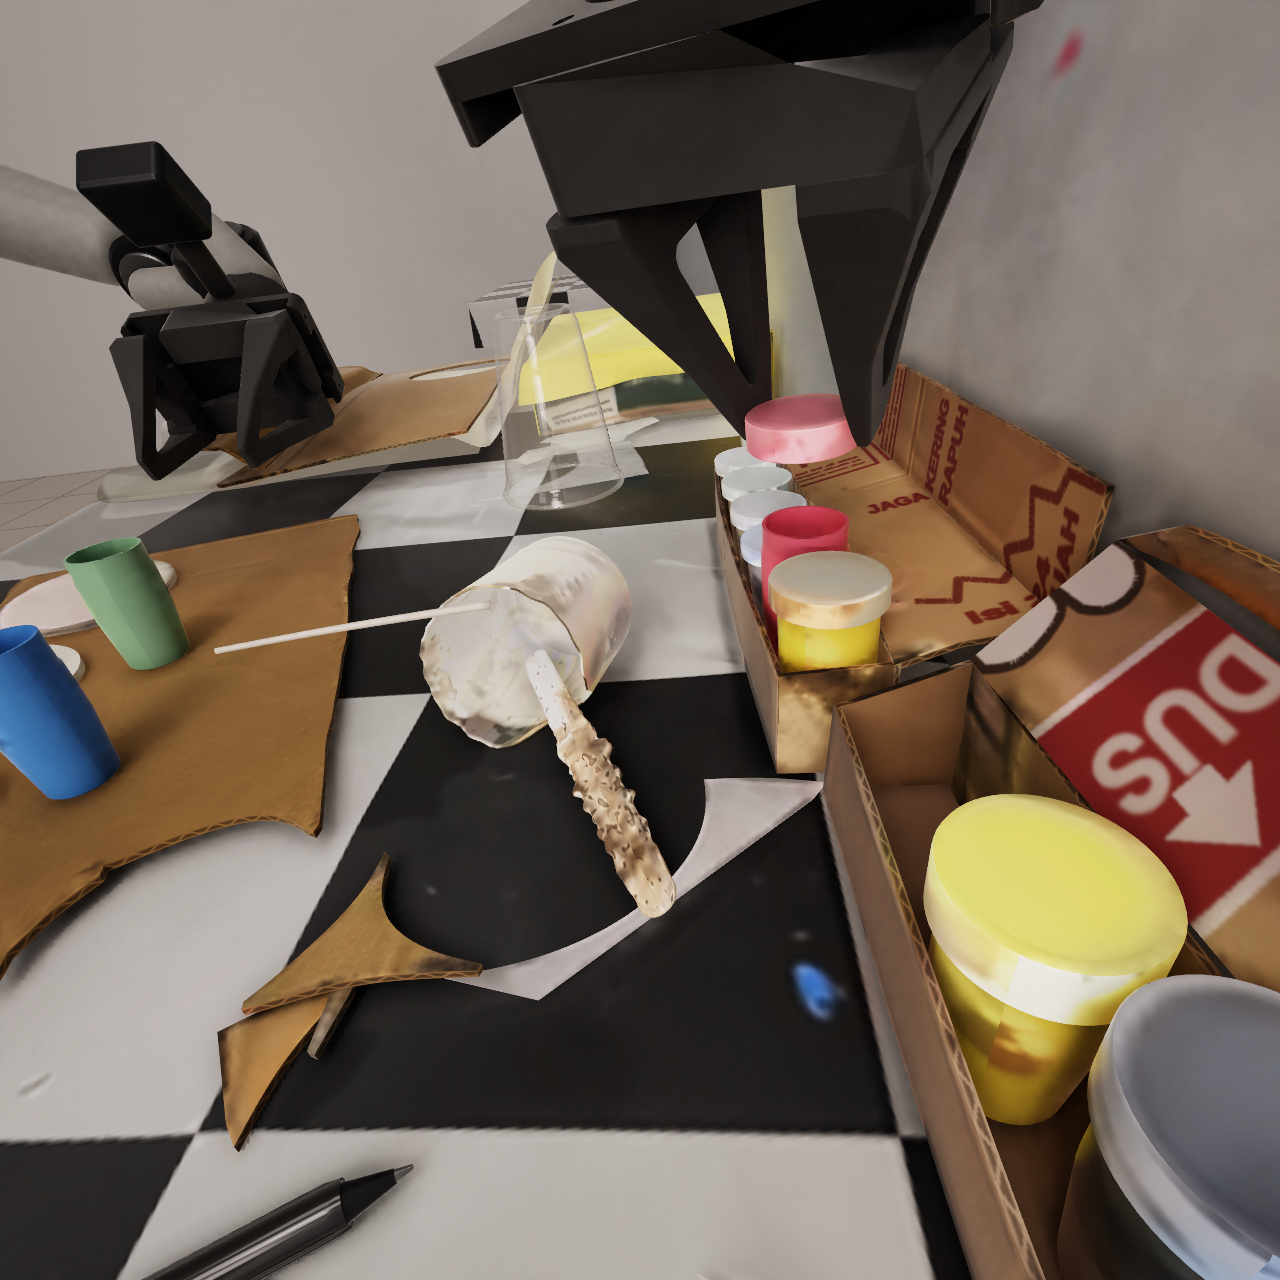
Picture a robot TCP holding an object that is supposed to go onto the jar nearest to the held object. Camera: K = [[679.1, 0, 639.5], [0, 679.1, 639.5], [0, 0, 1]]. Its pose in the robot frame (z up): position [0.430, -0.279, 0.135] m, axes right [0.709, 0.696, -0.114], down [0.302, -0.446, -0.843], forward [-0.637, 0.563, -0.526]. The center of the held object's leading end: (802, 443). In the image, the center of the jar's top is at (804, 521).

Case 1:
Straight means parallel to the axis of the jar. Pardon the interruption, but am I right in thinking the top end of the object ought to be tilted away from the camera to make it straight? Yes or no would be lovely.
Yes
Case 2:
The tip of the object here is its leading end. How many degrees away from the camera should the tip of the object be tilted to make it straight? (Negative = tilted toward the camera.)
-3.0°
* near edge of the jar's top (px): (804, 539)
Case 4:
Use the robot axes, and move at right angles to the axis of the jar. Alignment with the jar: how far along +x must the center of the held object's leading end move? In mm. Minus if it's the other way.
0
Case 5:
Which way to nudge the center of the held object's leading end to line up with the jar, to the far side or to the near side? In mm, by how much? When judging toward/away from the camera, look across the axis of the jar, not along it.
2 mm to the far side
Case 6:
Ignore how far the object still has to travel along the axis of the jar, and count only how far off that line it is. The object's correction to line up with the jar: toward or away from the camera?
Away
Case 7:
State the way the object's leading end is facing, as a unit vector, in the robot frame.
[0.00, 0.06, -1.00]
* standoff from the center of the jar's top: 24 mm
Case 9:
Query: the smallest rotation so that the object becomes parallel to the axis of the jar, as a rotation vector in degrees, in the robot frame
[-3, 0, 0]
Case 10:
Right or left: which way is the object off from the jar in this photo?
It's off to the left.
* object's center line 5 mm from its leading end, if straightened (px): (803, 424)
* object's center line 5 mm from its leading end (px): (802, 424)
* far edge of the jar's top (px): (805, 505)
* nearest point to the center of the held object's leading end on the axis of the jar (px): (806, 440)
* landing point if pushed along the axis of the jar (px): (801, 524)
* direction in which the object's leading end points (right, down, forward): [0.15, 0.81, 0.56]
